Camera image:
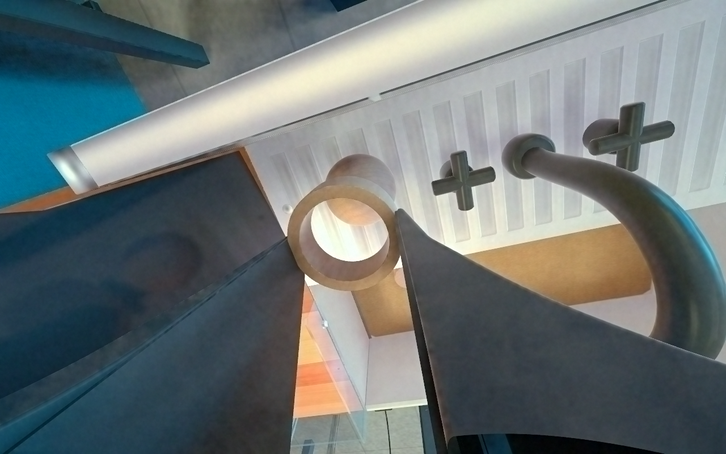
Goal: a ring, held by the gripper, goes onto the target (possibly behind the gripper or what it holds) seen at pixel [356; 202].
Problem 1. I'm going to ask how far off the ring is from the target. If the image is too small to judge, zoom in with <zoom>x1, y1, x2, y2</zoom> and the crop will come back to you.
<zoom>300, 140, 450, 290</zoom>
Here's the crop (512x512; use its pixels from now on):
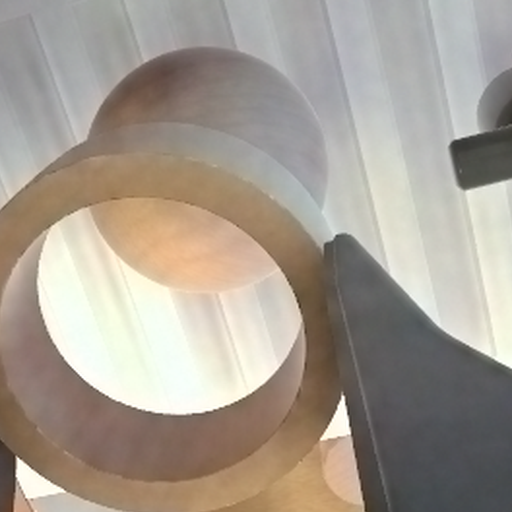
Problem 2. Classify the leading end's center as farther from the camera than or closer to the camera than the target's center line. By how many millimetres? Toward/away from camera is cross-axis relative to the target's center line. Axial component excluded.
farther, 0.6 mm
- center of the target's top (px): (194, 211)
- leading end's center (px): (169, 294)
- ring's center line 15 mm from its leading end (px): (150, 346)
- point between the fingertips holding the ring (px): (148, 309)
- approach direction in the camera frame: [0.08, -0.41, 0.91]
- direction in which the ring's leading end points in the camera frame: [0.09, -0.36, 0.93]
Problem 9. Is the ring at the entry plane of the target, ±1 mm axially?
no
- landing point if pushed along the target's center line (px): (193, 215)
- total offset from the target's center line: 0.6 mm
